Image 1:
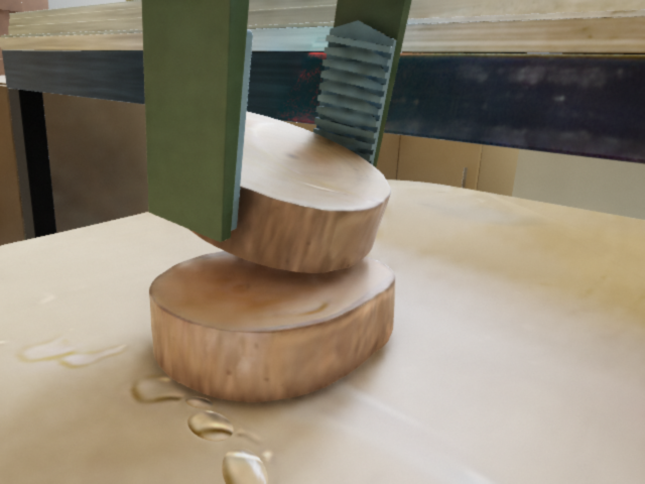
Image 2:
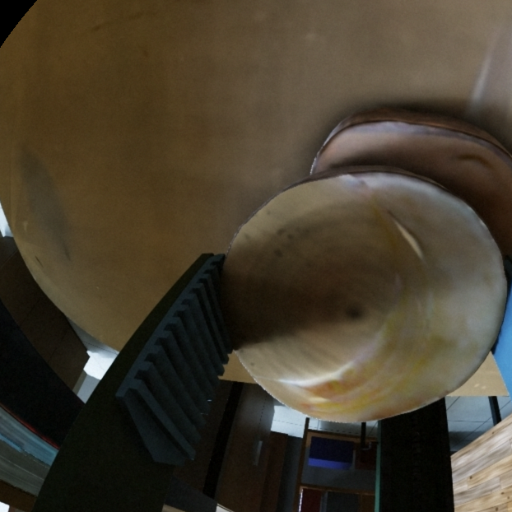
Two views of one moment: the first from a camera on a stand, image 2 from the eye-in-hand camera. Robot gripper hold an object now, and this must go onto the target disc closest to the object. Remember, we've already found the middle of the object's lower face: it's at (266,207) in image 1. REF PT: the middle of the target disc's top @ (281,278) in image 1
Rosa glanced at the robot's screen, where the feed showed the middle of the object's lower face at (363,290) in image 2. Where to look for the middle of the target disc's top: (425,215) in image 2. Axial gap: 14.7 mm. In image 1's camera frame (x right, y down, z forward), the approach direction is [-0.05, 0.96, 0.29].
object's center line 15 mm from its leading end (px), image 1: (280,163)
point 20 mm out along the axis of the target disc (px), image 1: (283,209)
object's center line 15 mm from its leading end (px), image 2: (361,315)
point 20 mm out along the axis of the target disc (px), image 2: (434,253)
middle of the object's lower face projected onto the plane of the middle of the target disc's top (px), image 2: (365,260)
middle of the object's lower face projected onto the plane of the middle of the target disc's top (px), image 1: (265,251)
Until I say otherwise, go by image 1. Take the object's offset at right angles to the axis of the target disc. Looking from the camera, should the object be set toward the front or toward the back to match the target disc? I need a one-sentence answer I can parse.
It should be set toward the front.
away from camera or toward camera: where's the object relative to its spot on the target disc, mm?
away from camera, 24.3 mm
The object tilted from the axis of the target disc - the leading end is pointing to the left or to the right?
left
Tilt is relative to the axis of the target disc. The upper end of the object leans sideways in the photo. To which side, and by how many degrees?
Right, 14.8°
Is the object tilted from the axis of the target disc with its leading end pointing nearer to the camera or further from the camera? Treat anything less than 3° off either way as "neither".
further
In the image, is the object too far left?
Yes
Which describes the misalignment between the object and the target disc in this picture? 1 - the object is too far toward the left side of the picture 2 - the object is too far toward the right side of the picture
1
